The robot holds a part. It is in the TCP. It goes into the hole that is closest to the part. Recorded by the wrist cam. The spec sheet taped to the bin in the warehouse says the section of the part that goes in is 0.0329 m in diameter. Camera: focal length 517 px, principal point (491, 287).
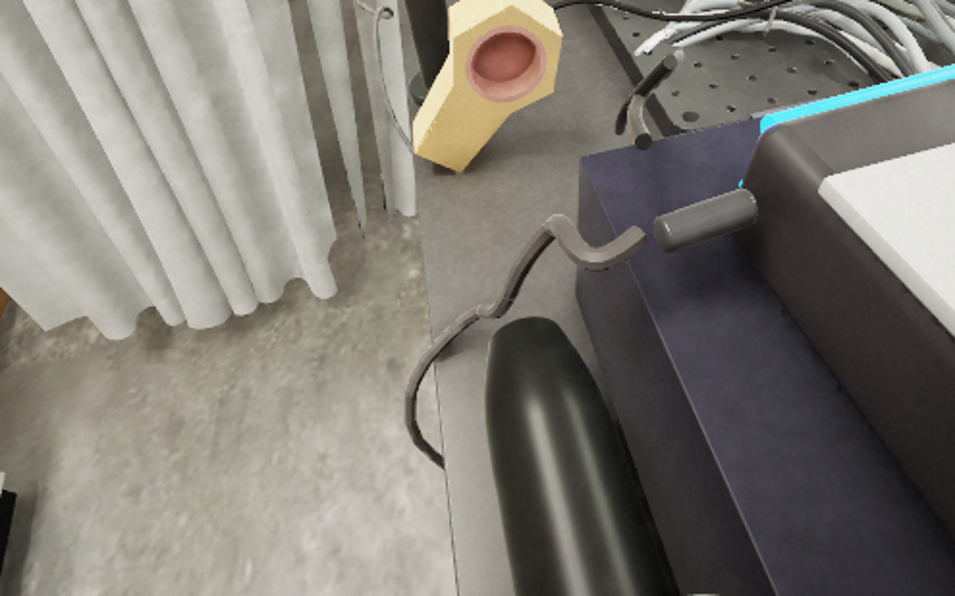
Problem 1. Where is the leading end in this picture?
(523, 334)
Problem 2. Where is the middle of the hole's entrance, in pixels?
(506, 66)
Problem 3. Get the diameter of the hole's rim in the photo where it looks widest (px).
71
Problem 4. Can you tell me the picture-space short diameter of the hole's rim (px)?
63
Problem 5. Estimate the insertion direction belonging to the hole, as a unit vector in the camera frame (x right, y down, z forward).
[-0.11, -0.81, 0.58]
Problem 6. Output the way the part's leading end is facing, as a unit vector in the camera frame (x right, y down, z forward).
[-0.18, -0.78, 0.60]
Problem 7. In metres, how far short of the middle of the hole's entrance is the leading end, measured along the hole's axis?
0.1665 m
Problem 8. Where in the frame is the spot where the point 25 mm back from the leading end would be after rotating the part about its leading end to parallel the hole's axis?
(535, 401)
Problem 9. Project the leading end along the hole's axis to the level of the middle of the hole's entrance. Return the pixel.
(477, 67)
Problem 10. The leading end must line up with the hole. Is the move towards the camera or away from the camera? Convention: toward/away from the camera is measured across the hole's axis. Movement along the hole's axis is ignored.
away
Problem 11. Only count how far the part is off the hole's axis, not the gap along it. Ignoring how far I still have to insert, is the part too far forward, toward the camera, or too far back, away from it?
It's too far forward.
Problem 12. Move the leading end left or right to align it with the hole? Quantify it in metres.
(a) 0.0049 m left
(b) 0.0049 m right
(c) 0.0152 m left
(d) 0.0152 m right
d
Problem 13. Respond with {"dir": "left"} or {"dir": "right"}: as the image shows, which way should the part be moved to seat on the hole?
{"dir": "right"}
